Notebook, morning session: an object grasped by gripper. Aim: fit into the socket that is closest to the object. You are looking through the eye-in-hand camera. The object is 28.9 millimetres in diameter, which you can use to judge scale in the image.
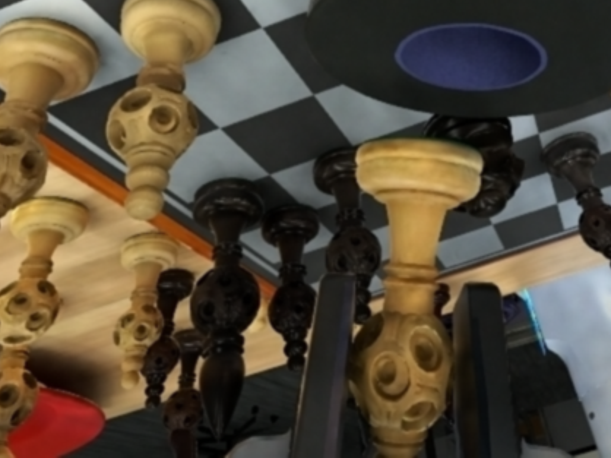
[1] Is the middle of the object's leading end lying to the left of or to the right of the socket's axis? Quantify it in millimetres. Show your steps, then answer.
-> Leading end at (419, 151), socket at (469, 60)
Gap along the axis ≈ 17.0 mm
Pushed straight in, it lands at (425, 83)
Its miss has a component of 43.2 px left
Scale that way ≈ 4.28 px/mm
Offset = 43.2 / 4.28 = 10.1 mm
So: Left, 10.1 mm

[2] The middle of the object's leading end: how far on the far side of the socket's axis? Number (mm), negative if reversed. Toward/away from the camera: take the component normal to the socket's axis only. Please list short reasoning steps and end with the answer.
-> Leading end at (419, 151), socket at (469, 60)
Gap along the axis ≈ 17.0 mm
Pushed straight in, it lands at (425, 83)
Its miss has a component of 26.0 px to the far side
Scale that way ≈ 1.8 px/mm
Offset = 26.0 / 1.8 = 14.4 mm
So: +14.4

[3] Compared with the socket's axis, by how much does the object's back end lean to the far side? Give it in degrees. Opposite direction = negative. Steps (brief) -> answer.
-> If it were straight, the object would be seen about 74° from end-on
It's seen about 77° from end-on
Its back end leans 77 - 74 = 3° to the far side, so its leading end points to the near side
So: +3
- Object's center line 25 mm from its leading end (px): (412, 269)
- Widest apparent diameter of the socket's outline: 140 px
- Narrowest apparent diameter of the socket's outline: 62 px
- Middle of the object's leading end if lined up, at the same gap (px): (467, 134)
